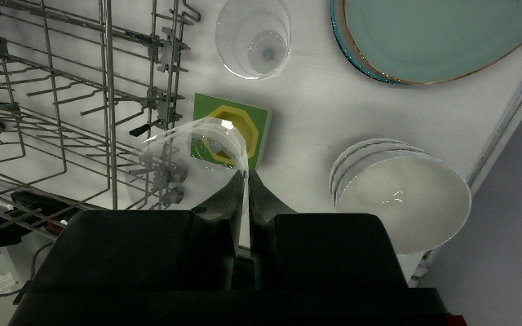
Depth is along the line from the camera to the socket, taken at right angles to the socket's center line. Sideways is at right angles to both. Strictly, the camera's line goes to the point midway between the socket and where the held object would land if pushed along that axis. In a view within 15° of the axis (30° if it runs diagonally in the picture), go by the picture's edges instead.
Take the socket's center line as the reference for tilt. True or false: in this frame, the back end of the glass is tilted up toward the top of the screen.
False
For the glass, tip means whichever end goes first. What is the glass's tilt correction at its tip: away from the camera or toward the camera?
The tip needs 8.7° toward the camera.
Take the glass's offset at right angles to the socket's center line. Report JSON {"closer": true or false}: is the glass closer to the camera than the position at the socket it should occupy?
{"closer": true}
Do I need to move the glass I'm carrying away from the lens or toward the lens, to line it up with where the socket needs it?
I need to move it away from the lens.
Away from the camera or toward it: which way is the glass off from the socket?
toward
